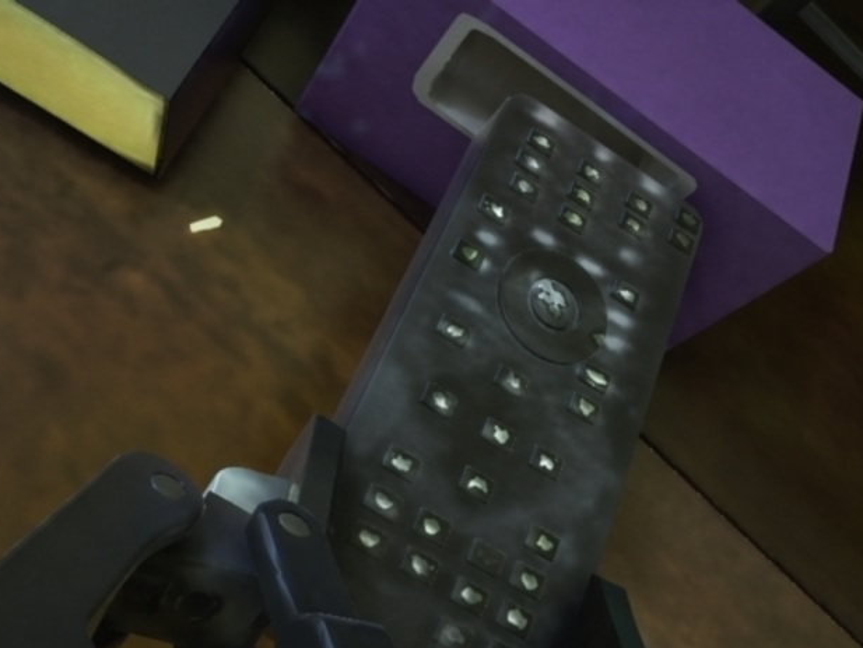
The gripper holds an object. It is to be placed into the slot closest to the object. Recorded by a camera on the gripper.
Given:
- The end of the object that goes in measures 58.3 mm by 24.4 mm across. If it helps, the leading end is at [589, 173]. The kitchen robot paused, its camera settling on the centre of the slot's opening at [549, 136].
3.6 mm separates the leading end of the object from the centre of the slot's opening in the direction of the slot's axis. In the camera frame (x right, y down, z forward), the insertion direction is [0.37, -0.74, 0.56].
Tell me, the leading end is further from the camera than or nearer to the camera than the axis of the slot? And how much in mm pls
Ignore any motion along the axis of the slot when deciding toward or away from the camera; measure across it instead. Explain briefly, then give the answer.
Leading end at [589, 173], slot at [549, 136]
Gap along the axis ≈ 3.6 mm
Pushed straight in, it lands at [593, 163]
Its miss has a component of 7.5 px further from the camera
Scale that way ≈ 2.95 px/mm
Offset = 7.5 / 2.95 = 2.5 mm
Answer: Further, 2.5 mm
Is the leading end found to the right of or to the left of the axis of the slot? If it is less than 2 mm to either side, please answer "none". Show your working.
Leading end at [589, 173], slot at [549, 136]
Gap along the axis ≈ 3.6 mm
Pushed straight in, it lands at [593, 163]
Its miss has a component of 51.5 px to the right
Scale that way ≈ 3.98 px/mm
Offset = 51.5 / 3.98 = 12.9 mm
Answer: Right
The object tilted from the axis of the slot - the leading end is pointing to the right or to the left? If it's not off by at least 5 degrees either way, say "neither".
neither
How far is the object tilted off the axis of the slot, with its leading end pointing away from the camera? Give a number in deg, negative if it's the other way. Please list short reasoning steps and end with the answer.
Leading end at [589, 173]
50 mm back along its center line: [527, 326]
If it were straight, that would be at [526, 319]
The difference has a component of 5.9 px further from the camera
At about 2.68 px/mm, that's 5.9 / 2.68 = 2.2 mm
Its tail end leans asin(2.2 / 50) = 3° that way, so its leading end points nearer to the camera
Answer: -3
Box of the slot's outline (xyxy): [420, 23, 684, 234]
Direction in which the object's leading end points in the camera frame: [0.36, -0.77, 0.52]
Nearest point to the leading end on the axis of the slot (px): [545, 145]
